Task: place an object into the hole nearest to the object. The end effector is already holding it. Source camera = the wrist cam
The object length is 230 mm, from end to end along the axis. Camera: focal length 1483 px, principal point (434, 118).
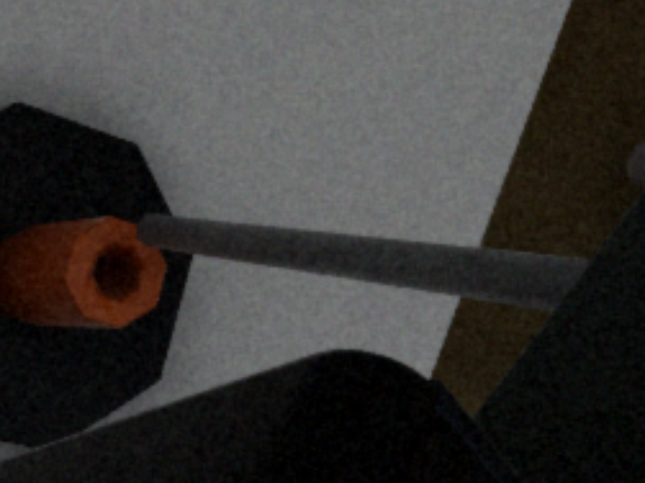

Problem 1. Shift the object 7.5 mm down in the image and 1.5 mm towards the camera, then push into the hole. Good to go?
Not yet. Tilt the object's back end 4.7° up in the image and 5.6° away from the camera, pivoting on its leading end. Then make that move, and guide it straight in.
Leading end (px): (148, 229)
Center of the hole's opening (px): (116, 271)
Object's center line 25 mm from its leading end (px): (198, 236)
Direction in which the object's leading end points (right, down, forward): [-0.51, 0.02, 0.86]
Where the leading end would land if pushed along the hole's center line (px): (121, 232)
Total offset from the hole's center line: 7.7 mm
